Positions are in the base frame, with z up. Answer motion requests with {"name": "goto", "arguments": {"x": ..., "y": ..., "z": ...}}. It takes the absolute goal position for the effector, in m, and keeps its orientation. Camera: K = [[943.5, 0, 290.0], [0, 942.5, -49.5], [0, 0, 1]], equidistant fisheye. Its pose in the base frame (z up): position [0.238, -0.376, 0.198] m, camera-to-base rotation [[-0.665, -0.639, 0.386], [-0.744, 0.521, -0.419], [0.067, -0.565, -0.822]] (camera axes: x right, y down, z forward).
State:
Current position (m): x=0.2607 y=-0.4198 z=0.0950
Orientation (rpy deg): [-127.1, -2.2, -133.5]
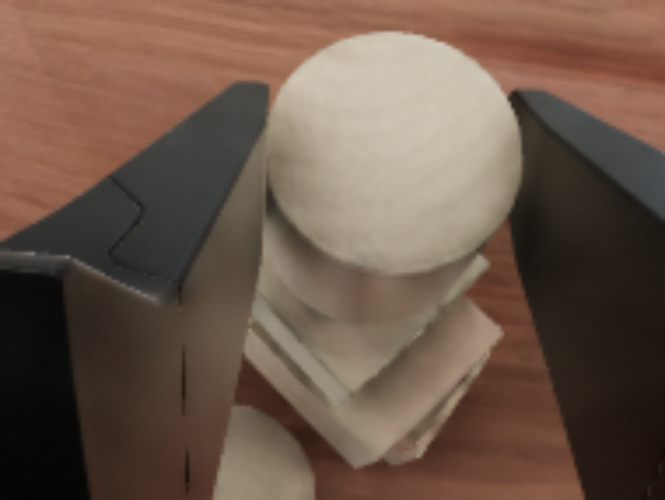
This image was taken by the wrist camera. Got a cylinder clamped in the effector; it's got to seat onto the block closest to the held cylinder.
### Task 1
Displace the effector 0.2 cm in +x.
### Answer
{"name": "goto", "arguments": {"x": 0.2627, "y": -0.4198, "z": 0.0950}}
